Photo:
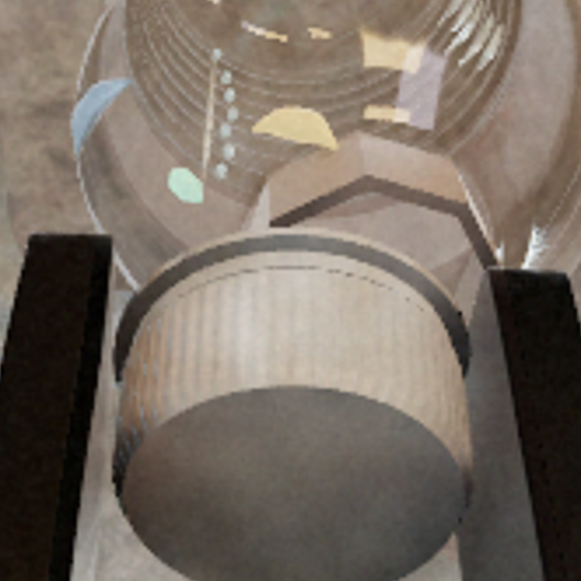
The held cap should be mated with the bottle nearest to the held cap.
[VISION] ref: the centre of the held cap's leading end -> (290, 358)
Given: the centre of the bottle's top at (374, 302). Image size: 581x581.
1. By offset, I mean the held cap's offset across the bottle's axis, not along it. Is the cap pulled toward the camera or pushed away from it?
pushed

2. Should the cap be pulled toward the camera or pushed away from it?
pulled

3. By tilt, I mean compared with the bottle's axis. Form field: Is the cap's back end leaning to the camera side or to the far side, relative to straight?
The back end leans 18° to the far side.

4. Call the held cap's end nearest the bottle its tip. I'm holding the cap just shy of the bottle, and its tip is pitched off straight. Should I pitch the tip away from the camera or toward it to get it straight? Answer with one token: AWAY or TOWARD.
AWAY

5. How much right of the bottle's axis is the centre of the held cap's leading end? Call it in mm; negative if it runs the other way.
-7.9

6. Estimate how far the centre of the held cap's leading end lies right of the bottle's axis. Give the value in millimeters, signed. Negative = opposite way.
-7.9

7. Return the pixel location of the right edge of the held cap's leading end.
(470, 345)

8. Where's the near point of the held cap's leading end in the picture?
(267, 225)

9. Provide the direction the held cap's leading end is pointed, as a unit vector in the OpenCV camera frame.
[0.05, -0.65, 0.75]

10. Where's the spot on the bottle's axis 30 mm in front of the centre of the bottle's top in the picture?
(407, 482)

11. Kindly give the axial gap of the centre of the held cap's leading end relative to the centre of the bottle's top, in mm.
7.1 mm

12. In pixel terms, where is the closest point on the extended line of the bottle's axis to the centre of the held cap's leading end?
(380, 337)

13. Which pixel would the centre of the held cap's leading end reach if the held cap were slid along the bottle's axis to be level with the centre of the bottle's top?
(288, 321)
